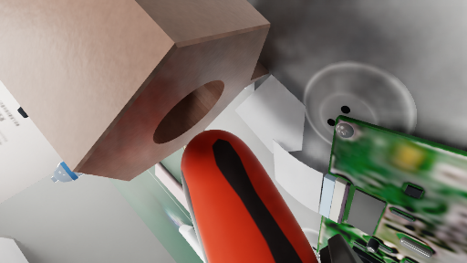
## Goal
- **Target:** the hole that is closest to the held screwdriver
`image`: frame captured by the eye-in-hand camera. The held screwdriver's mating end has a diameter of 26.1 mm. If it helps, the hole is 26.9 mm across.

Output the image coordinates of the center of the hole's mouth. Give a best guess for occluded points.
(191, 113)

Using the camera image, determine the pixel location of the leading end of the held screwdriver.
(205, 140)

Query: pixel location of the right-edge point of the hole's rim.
(224, 84)

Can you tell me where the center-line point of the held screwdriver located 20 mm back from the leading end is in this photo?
(227, 188)

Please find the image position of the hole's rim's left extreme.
(156, 143)

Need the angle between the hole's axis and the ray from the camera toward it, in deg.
73

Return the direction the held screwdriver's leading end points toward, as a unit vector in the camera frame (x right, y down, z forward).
[-0.41, -0.71, 0.56]

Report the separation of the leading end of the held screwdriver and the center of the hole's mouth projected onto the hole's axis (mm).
6.4

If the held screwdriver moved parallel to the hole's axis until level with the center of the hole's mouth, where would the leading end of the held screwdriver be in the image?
(193, 127)

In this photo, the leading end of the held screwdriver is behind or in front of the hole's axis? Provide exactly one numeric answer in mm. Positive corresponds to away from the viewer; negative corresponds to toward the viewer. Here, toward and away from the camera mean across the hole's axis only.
+14.5

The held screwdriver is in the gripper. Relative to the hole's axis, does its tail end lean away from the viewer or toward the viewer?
toward

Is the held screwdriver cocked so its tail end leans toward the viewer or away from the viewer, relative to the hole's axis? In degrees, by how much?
27° toward

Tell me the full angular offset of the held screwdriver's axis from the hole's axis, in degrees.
30
